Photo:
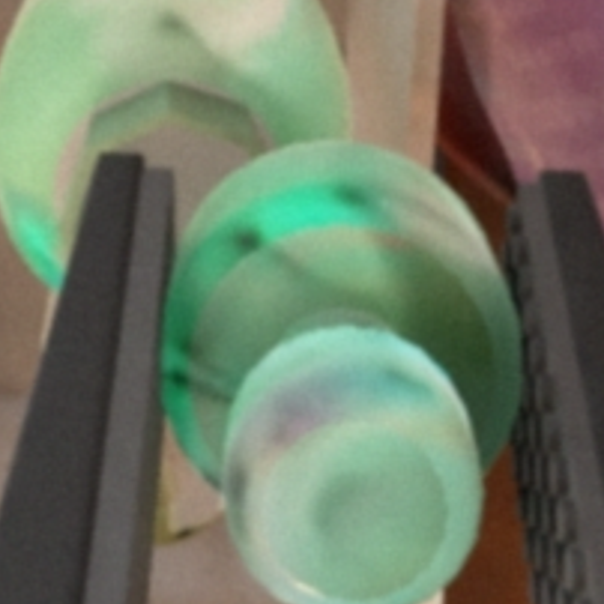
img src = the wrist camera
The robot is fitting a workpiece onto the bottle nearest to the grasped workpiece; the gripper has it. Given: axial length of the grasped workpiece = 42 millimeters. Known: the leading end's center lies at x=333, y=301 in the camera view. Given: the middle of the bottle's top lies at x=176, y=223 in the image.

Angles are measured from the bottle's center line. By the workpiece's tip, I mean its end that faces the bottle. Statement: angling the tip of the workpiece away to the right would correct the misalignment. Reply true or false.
false

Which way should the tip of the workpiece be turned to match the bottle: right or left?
Left

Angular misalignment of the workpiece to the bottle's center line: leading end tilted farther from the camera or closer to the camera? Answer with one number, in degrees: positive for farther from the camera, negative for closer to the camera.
+4
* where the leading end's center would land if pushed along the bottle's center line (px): x=304, y=202
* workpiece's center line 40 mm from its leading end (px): x=352, y=497
